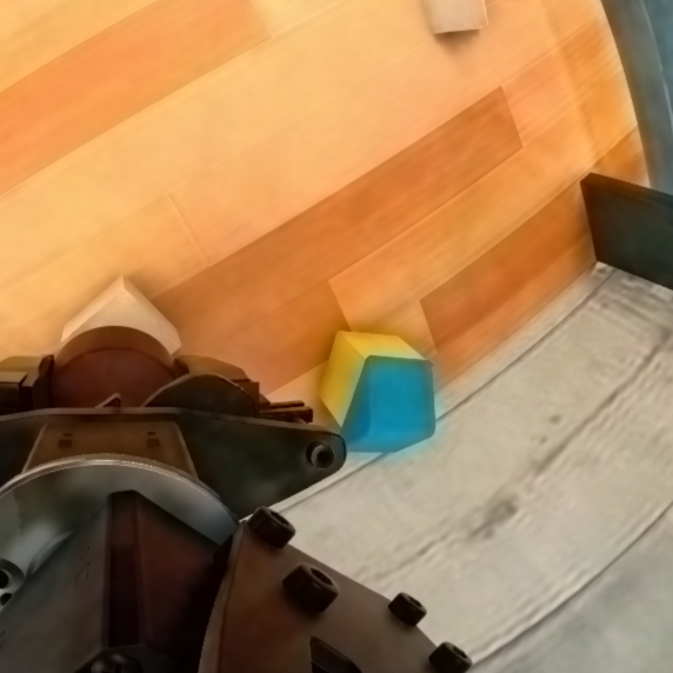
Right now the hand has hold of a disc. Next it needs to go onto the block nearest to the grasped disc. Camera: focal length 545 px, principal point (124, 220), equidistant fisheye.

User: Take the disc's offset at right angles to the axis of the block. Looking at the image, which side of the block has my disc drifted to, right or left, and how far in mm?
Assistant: Left, 3 mm
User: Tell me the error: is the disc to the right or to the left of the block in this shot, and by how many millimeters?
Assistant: To the left, 3 millimeters
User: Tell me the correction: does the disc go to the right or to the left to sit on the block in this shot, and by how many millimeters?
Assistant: To the right, 3 millimeters
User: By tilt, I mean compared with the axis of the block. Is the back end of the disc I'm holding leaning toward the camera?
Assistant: No.
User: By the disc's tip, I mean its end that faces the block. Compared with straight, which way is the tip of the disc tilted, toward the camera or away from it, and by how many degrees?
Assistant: Toward the camera, 8°
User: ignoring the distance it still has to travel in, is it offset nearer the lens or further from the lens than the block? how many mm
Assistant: further from the lens, 7 mm
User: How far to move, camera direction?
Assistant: 7 mm toward the camera.
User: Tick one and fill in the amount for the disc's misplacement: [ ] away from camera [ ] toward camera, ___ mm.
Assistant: Away from camera, 7 mm
